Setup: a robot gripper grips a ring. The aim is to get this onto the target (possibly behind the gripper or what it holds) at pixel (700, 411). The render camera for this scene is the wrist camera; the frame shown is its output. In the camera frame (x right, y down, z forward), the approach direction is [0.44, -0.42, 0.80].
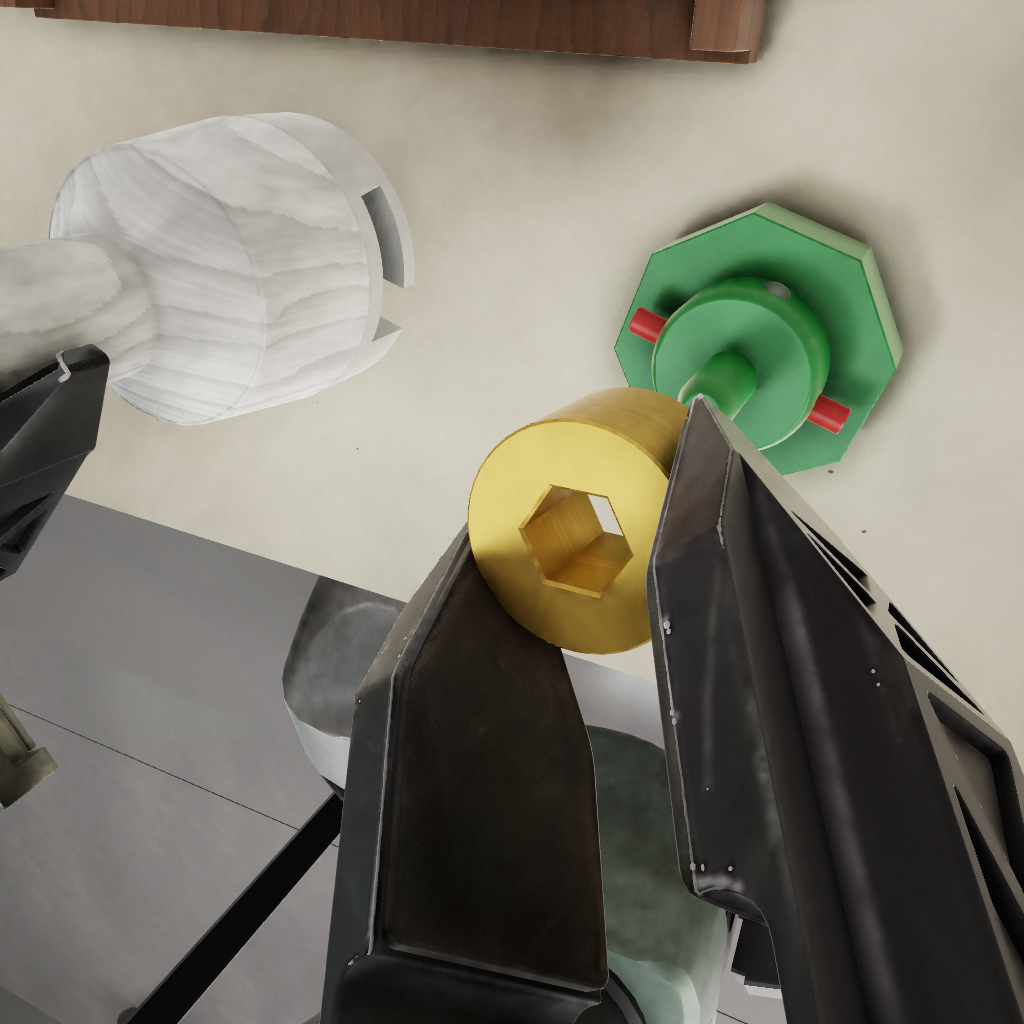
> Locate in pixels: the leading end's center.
[632, 494]
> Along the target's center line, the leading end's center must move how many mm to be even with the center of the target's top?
33 mm
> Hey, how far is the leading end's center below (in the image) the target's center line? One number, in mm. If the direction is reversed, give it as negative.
-1
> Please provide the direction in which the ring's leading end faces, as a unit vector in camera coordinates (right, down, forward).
[0.46, -0.30, 0.83]
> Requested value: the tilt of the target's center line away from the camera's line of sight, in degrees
24.9
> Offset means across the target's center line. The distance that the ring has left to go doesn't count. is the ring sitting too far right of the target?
yes
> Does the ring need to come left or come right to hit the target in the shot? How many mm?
Left, 1 mm
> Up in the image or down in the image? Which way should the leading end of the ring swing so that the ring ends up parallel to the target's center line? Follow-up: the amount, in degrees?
6.7° up
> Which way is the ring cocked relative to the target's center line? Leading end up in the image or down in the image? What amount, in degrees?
6.7° down
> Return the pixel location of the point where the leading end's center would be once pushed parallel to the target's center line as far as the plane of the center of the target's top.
[708, 404]
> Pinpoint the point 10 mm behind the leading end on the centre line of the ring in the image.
[600, 520]
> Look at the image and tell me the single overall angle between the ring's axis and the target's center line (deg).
6.9
